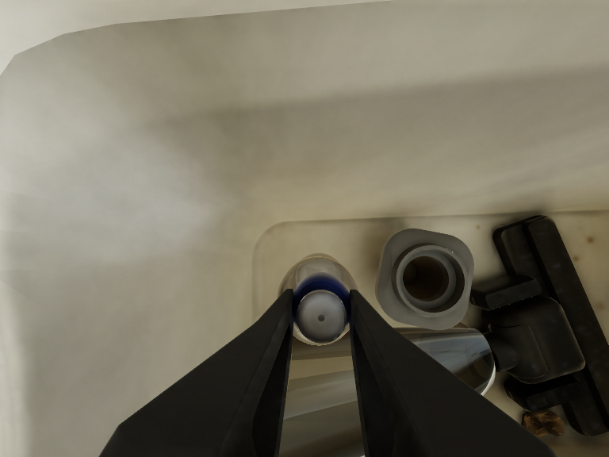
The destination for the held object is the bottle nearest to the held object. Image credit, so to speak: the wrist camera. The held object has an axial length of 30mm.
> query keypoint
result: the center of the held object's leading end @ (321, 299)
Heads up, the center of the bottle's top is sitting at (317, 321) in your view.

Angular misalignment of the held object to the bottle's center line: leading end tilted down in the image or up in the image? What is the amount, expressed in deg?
0.5° up
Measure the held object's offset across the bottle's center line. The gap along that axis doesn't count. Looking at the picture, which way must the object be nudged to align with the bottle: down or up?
Down
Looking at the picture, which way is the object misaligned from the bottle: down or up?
Up
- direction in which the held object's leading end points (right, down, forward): [0.07, 0.07, 1.00]
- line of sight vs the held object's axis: 12.0°
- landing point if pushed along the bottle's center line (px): (321, 297)
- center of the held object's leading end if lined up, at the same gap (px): (317, 324)
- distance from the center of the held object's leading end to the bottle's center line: 11.8 mm
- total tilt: 0.6°
